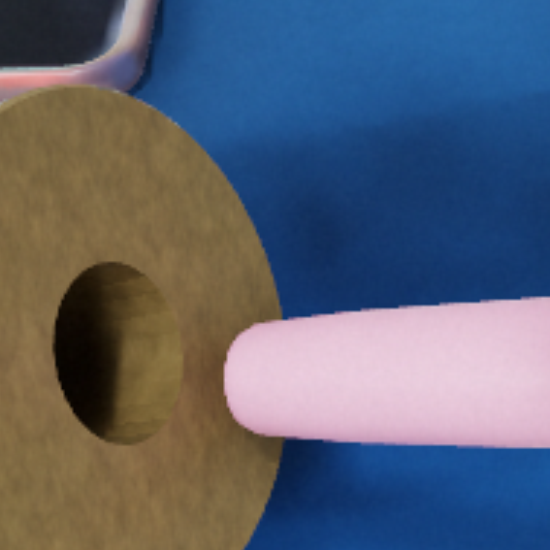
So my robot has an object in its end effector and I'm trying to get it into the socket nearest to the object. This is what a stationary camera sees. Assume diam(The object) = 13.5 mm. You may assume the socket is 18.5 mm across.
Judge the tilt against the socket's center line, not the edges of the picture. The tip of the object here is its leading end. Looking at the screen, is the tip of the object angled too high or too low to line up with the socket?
Too high
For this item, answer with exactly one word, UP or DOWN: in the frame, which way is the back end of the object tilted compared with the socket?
DOWN
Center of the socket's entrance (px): [120, 353]
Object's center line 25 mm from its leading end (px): [484, 374]
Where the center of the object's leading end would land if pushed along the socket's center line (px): [225, 382]
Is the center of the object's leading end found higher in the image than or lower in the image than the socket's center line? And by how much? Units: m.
Lower, 0.0046 m
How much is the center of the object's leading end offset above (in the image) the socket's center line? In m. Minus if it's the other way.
-0.0046
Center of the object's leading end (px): [252, 379]
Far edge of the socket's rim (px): [181, 345]
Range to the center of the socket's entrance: 14.7 cm
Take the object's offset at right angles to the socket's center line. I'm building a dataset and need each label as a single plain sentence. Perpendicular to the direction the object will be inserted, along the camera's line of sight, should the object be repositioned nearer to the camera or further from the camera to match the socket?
It should be repositioned nearer to the camera.
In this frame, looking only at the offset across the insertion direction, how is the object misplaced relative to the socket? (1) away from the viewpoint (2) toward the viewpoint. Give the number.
1
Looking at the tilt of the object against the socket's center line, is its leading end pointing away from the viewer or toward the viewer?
Toward
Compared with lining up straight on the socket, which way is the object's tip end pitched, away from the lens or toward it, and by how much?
Toward the lens, 5.5°
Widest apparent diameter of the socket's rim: 185 px
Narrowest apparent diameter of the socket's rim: 127 px
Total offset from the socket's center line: 0.0162 m
